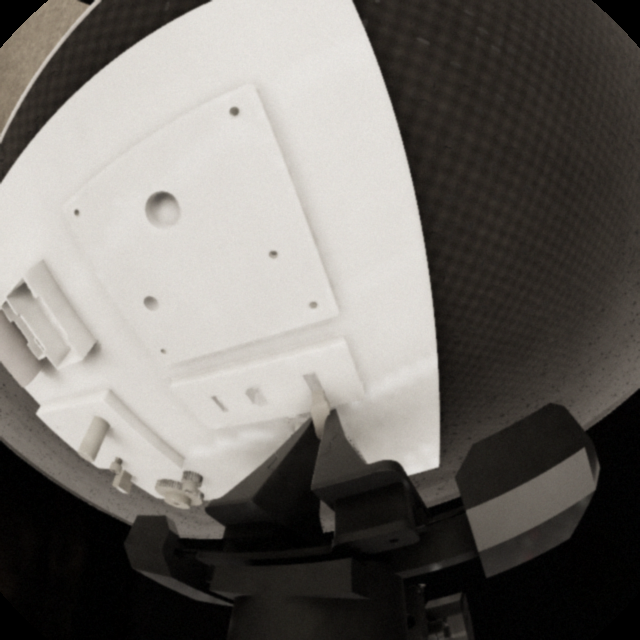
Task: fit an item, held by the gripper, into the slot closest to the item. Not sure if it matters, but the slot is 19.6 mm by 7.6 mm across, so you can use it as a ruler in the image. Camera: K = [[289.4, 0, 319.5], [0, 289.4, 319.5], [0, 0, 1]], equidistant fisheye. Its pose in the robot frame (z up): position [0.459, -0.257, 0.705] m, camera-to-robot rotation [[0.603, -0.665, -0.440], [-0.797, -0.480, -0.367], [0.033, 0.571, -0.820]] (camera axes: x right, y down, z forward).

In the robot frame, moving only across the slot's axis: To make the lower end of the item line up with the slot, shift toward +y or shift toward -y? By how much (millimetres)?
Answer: 7.6 mm +y
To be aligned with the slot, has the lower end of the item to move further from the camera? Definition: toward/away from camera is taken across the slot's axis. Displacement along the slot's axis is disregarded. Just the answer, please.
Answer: No
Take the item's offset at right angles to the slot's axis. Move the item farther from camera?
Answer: No
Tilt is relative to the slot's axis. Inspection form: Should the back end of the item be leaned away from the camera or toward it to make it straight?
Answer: The back end should be leaned 7° toward the camera.
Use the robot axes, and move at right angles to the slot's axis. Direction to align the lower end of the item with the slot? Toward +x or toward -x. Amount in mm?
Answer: 3.6 mm +x
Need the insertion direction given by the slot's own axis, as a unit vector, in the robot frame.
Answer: [0.00, 0.00, -1.00]
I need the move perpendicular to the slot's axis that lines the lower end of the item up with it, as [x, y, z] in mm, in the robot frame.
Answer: [3.6, 7.6, 0.0]
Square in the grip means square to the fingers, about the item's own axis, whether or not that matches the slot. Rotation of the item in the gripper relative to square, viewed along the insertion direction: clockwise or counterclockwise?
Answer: Clockwise
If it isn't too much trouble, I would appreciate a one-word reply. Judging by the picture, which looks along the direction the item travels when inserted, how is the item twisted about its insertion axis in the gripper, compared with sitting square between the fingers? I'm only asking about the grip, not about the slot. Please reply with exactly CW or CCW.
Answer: CW
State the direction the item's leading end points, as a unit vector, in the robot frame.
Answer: [0.04, 0.15, -0.99]
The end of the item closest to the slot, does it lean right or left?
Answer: It leans left.
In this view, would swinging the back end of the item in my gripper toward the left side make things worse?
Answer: No
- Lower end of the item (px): (321, 398)
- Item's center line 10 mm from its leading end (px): (323, 412)
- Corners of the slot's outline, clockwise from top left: (302, 375), (315, 372), (325, 393), (313, 396)
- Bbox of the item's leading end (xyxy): [311, 388, 330, 406]
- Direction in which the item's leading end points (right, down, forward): [-0.13, -0.66, 0.74]
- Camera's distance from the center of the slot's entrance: 16.9 cm
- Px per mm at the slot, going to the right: 1.7
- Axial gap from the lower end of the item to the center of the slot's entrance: 4.1 mm
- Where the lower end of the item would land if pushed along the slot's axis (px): (320, 393)
